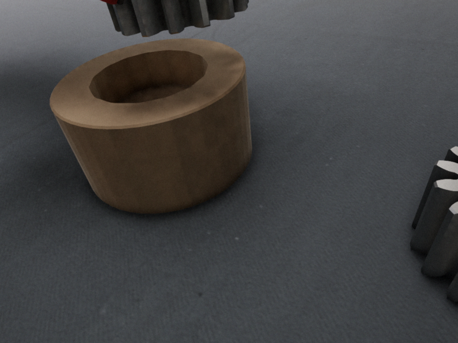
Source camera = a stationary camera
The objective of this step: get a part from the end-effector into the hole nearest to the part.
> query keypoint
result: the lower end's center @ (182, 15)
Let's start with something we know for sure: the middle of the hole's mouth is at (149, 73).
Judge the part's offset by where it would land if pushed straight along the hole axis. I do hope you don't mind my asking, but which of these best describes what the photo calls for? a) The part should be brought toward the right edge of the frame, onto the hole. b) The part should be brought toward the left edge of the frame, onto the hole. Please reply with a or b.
b

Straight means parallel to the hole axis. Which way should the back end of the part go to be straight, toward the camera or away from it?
Toward the camera, by 4°.

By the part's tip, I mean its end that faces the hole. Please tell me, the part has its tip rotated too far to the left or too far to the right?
Too far to the right.

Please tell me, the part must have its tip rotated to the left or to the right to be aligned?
To the left.

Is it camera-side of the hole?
Yes.

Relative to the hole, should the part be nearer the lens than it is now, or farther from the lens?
Farther

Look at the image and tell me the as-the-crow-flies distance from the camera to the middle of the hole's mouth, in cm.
13.2 cm

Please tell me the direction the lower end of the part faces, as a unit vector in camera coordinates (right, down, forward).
[0.15, 0.79, 0.60]

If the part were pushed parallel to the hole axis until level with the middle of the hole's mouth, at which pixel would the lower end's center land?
(193, 74)

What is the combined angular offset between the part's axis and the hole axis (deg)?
4°
